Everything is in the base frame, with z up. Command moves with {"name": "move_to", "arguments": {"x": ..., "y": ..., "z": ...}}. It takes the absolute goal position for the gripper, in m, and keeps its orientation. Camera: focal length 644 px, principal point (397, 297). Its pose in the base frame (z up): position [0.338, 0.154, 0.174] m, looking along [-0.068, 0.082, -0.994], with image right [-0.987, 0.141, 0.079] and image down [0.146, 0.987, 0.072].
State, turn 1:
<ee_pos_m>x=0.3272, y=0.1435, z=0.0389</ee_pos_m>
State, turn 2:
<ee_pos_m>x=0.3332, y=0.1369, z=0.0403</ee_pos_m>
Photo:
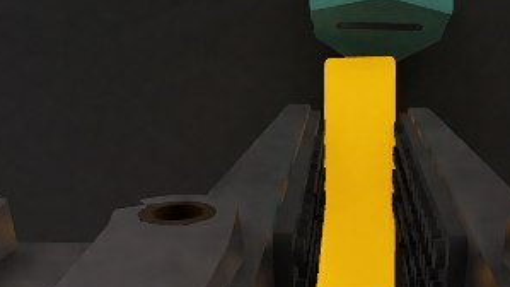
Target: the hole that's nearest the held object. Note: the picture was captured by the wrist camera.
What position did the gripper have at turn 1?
x=0.3272, y=0.1435, z=0.0389

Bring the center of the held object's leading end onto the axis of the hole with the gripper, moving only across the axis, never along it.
{"name": "move_to", "arguments": {"x": 0.3293, "y": 0.1374, "z": 0.0470}}
